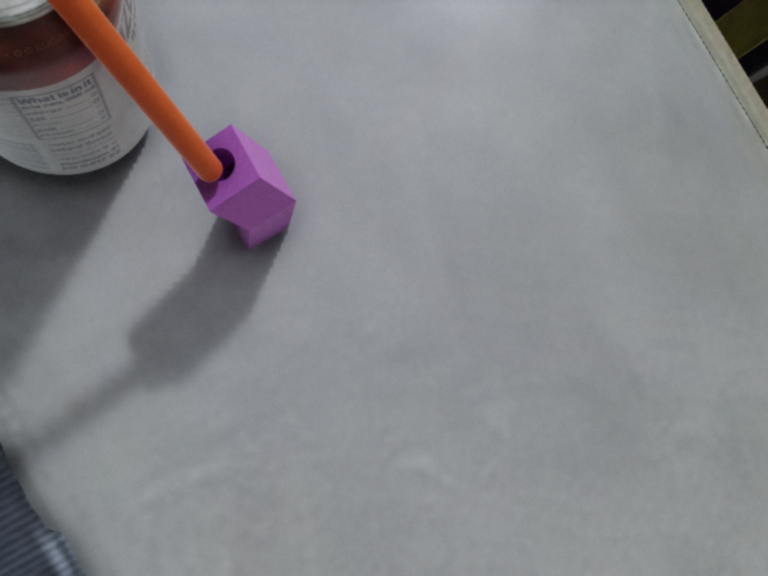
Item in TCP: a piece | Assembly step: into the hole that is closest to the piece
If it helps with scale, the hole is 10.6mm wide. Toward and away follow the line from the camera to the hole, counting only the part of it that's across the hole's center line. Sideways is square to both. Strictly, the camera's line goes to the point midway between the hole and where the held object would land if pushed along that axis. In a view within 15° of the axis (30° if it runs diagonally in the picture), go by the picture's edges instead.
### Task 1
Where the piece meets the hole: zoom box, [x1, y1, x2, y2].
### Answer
[170, 110, 280, 220]
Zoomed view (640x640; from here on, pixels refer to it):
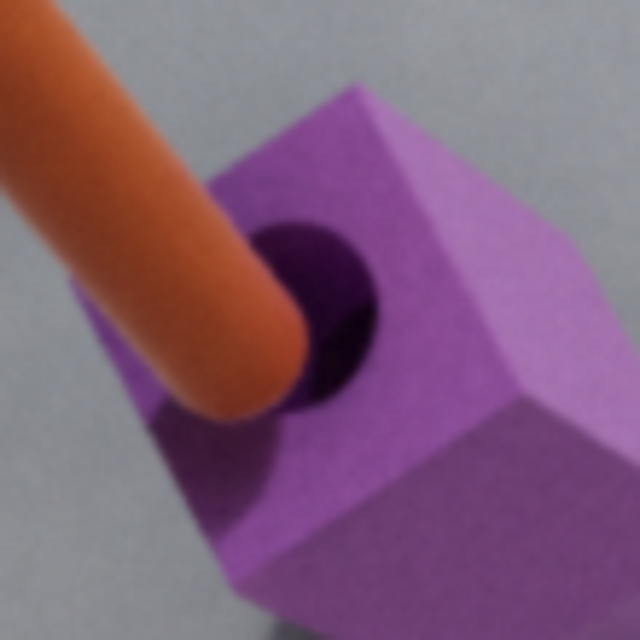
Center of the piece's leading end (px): [239, 355]
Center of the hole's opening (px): [286, 318]
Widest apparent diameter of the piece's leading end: 151 px
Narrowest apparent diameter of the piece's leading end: 124 px
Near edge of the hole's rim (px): [362, 363]
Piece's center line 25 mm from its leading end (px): [40, 114]
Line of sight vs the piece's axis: 36.5°
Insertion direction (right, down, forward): [0.25, 0.13, 0.96]
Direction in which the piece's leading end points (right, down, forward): [0.21, 0.35, 0.91]
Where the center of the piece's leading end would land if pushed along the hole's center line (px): [269, 372]
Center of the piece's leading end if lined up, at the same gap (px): [256, 299]
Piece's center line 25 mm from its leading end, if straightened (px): [16, 225]

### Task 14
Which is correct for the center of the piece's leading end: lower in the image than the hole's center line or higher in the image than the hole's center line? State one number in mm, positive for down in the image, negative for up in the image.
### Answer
3.0

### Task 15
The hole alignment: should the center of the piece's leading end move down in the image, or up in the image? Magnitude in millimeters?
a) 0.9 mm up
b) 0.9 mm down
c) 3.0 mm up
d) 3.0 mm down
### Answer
c

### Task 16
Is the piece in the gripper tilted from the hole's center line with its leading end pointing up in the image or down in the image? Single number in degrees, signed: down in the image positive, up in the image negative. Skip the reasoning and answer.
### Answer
12.1

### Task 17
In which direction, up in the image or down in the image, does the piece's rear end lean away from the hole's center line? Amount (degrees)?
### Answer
Up, 12.1°
